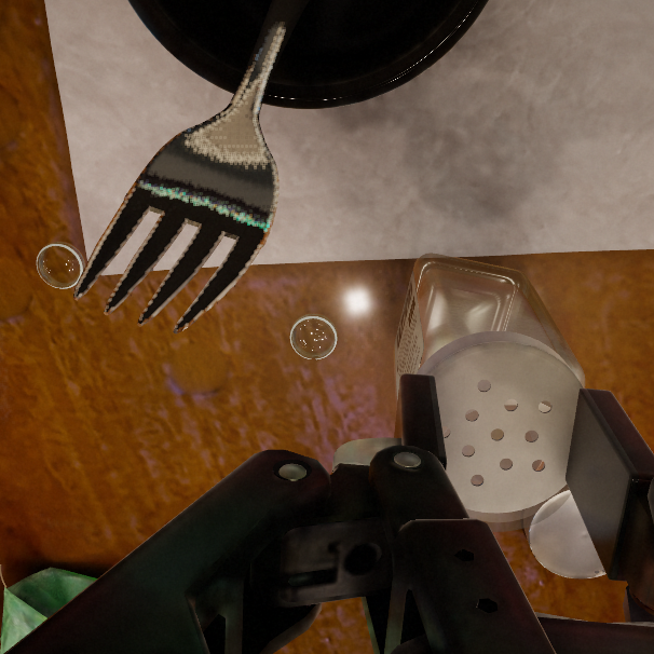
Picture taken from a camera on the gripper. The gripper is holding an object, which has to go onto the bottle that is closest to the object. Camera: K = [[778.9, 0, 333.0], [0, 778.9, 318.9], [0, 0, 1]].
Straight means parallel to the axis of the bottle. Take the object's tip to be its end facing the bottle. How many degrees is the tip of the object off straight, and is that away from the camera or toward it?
5°, away from the camera

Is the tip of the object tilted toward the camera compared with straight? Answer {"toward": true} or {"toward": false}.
{"toward": false}
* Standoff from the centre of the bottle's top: 3.0 mm
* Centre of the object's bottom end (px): (492, 415)
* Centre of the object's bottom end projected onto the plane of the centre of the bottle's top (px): (490, 409)

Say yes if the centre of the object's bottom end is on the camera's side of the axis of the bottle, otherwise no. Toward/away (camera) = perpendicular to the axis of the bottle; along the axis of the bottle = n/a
Yes

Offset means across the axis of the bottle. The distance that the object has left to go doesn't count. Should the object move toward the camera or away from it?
away
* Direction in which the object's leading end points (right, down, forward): [0.05, -0.27, 0.96]
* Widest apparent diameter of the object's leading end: 180 px
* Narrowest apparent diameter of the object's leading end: 164 px

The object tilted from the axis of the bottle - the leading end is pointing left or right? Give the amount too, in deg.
Left, 2°

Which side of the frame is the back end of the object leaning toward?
Right
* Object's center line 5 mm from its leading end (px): (495, 424)
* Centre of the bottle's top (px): (500, 465)
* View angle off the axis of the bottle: 32°
